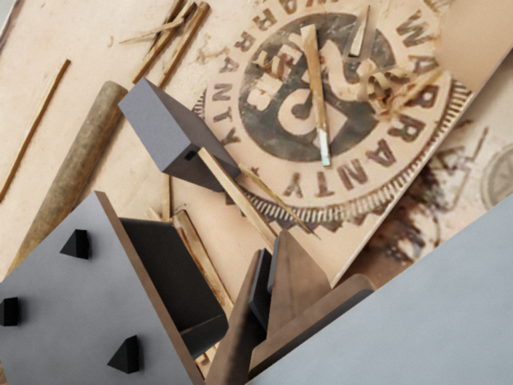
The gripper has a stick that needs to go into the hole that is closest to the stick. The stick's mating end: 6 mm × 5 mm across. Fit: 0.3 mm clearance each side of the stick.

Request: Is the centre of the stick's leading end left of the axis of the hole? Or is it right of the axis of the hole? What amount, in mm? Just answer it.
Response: right, 6.7 mm
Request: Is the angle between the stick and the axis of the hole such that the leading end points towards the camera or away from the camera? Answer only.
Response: towards
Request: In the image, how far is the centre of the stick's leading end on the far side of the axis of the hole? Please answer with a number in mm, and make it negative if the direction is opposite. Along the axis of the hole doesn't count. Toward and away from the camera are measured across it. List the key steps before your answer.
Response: Leading end at (201, 150), hole at (190, 155)
Gap along the axis ≈ 2.3 mm
Pushed straight in, it lands at (199, 147)
Its miss has a component of 1.3 px towards the camera
Scale that way ≈ 1.1 px/mm
Offset = 1.3 / 1.1 = 1.2 mm
=> -1.2
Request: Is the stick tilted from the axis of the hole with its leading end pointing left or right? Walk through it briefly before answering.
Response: Leading end at (201, 150)
50 mm back along its center line: (260, 224)
If it were straight, that would be at (255, 223)
The difference has a component of 4.3 px right
At about 2.07 px/mm, that's 4.3 / 2.07 = 2.1 mm
Its back end leans asin(2.1 / 50) = 2° that way, so its leading end points left
=> left
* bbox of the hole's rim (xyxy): [183, 150, 196, 160]
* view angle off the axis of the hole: 55 degrees
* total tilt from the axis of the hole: 12 degrees
